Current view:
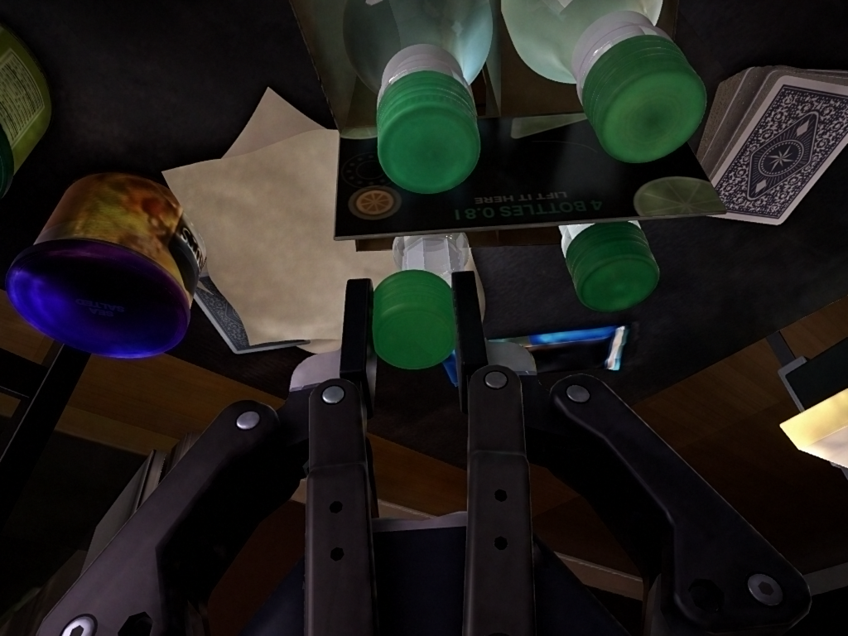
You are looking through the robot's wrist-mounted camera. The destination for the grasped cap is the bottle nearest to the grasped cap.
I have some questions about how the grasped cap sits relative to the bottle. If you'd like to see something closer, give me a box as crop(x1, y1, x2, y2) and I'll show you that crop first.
crop(280, 190, 480, 390)
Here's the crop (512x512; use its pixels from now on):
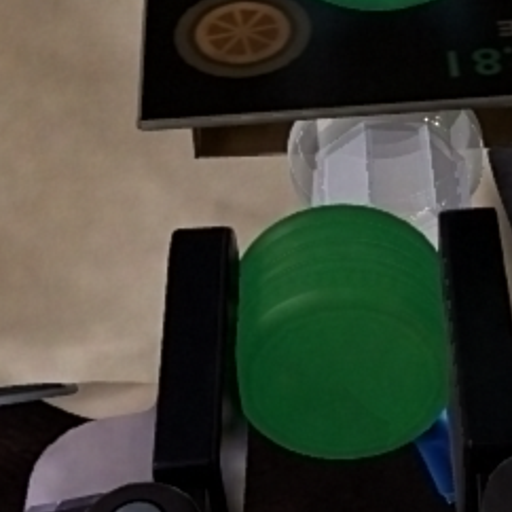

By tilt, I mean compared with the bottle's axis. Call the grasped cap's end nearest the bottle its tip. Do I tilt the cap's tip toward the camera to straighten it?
Yes.

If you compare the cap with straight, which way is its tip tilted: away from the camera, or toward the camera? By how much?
Away from the camera, 9 degrees

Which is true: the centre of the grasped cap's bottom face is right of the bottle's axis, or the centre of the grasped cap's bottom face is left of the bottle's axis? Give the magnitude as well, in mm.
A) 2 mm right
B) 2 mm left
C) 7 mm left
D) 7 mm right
C

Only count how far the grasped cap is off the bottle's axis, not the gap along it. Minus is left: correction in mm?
7 mm

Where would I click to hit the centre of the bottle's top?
[394, 259]

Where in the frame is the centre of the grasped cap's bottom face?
[340, 284]

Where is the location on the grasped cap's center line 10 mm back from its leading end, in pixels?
[342, 337]

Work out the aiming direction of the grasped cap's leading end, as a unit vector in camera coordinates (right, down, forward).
[-0.04, -0.63, 0.78]

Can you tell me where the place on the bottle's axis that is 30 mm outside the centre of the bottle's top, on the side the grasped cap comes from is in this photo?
[410, 459]

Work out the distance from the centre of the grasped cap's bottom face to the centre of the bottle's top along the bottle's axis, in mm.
4

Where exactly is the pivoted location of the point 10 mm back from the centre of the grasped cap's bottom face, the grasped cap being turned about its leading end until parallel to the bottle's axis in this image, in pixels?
[343, 347]

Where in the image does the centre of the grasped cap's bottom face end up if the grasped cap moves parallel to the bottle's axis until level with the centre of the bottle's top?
[339, 262]
